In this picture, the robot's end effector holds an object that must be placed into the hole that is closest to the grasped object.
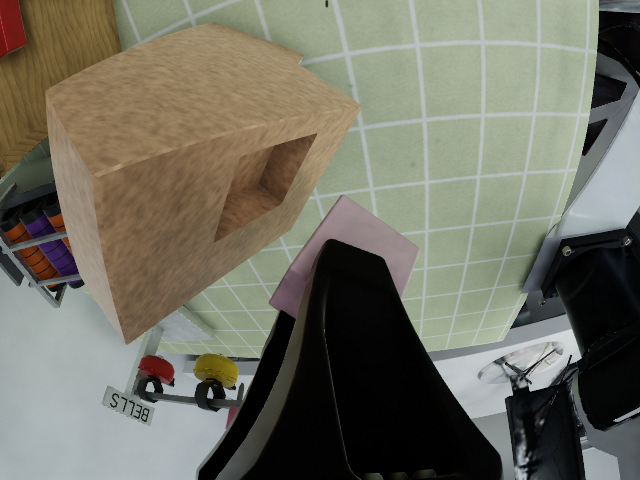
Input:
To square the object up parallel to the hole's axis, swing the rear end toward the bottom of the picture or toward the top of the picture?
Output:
down

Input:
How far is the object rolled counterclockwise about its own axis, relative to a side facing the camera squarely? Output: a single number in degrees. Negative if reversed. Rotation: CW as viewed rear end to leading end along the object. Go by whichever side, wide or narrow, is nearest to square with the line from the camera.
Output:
-32.3

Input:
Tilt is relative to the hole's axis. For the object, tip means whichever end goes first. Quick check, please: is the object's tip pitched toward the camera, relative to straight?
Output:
Yes

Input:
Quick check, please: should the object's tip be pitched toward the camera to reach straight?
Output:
No

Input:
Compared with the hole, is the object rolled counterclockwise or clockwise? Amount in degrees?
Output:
counterclockwise, 13.0°

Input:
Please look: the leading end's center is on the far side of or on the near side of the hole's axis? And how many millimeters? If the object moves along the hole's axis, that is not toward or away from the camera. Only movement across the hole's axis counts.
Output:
far side, 5 mm

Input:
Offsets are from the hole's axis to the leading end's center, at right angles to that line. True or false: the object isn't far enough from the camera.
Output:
False

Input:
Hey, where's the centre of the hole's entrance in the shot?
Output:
(265, 186)

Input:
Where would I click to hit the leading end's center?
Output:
(303, 250)

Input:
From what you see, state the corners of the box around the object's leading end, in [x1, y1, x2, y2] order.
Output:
[266, 192, 342, 304]

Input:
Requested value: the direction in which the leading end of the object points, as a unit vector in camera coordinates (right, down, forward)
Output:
[-0.82, -0.57, 0.00]

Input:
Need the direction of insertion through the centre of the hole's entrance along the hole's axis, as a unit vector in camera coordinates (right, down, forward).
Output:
[-0.74, -0.66, 0.14]

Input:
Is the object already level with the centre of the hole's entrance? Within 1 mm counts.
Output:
no

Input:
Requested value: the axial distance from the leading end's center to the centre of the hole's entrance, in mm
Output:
25 mm

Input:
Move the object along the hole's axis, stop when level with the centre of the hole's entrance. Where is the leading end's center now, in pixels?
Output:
(254, 206)

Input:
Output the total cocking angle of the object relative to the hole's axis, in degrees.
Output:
10.8°
